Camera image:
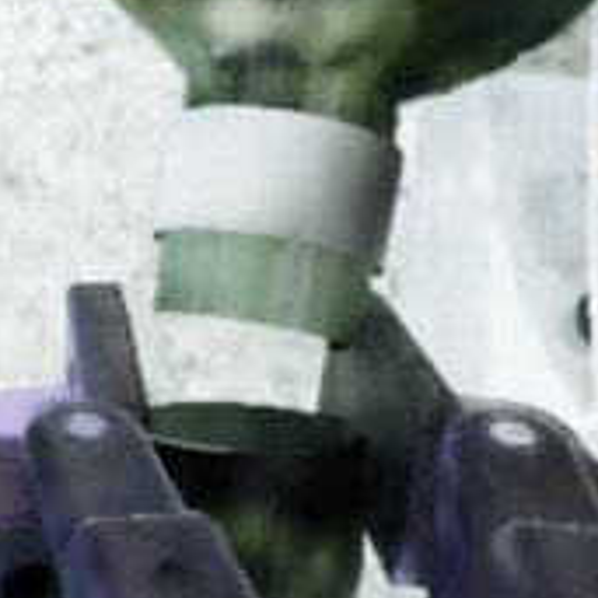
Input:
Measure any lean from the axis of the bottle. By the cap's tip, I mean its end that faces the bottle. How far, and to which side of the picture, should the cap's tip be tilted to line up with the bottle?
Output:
6.8° to the right

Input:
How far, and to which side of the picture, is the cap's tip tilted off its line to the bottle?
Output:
6.8° to the left

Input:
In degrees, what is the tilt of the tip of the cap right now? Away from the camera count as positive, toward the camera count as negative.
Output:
-12.9°
